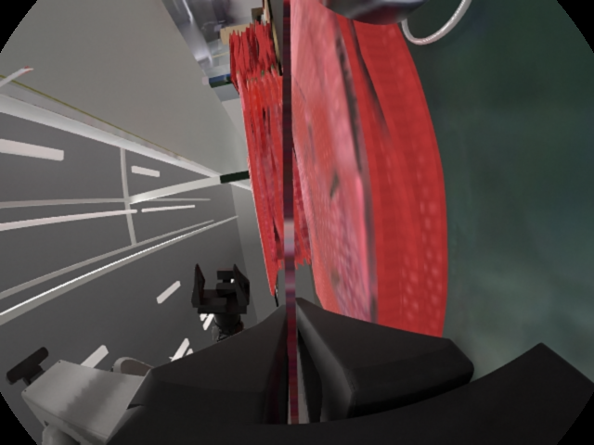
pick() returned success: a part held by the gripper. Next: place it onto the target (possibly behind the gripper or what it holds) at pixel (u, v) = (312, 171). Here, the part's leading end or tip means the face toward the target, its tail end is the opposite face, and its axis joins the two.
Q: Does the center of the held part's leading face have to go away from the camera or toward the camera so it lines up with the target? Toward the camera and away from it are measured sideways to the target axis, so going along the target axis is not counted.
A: away
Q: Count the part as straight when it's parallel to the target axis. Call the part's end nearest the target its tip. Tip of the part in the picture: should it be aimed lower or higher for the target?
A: higher
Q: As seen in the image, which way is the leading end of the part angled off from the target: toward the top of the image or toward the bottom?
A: bottom
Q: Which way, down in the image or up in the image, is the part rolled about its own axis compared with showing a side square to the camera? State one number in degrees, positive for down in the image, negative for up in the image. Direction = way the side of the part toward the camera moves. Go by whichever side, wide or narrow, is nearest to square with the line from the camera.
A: -2
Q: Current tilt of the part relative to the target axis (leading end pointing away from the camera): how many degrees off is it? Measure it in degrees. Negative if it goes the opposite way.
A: -1
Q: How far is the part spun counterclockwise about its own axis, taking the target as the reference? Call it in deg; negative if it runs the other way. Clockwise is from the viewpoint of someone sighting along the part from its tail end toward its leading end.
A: 7
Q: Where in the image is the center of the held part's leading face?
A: x=289, y=219
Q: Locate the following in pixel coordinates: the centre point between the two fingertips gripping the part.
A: x=291, y=313
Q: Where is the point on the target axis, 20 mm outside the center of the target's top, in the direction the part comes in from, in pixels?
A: x=285, y=175
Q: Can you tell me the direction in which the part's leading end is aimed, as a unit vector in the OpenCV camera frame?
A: [1.00, -0.02, 0.05]
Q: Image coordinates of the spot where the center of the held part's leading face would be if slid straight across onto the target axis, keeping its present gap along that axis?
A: x=282, y=175
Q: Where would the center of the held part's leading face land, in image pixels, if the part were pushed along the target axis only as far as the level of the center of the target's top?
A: x=322, y=214
